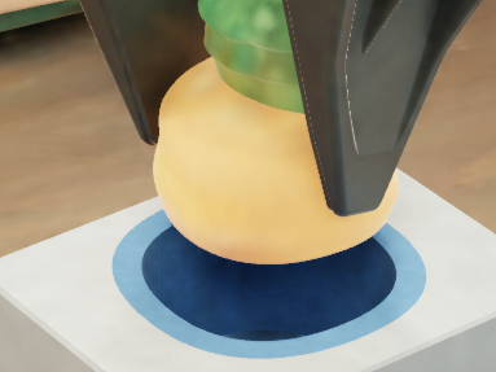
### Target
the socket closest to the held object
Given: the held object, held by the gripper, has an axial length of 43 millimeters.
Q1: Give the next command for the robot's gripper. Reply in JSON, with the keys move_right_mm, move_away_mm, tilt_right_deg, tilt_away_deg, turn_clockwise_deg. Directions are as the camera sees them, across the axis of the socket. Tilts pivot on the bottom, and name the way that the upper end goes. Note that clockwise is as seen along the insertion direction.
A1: {"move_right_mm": -0.5, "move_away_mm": -9.3, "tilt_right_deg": -1, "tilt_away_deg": -1, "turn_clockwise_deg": 0}
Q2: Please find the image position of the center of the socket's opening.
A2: (268, 268)
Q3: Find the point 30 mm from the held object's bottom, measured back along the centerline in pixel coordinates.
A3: (282, 41)
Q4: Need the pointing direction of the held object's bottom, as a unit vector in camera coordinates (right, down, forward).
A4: [-0.04, 0.86, 0.51]
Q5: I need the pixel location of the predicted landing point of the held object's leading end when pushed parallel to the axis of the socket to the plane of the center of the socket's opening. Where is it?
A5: (271, 236)
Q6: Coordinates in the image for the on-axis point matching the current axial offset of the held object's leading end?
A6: (269, 236)
